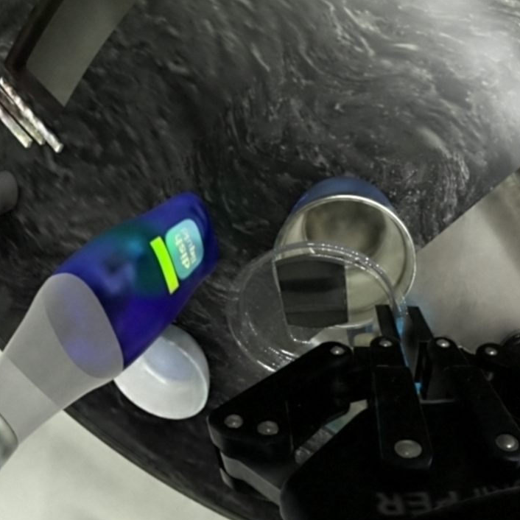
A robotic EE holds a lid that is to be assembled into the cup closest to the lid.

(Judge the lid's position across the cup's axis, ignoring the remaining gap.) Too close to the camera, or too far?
Too far.
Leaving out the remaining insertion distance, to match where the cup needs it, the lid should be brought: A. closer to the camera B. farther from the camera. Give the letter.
A
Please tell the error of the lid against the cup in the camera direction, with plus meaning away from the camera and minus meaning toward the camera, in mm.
+8.6 mm
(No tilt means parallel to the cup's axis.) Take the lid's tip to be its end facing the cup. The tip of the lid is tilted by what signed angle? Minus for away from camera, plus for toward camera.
+10°
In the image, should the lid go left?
No
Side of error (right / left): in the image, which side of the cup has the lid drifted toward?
Left
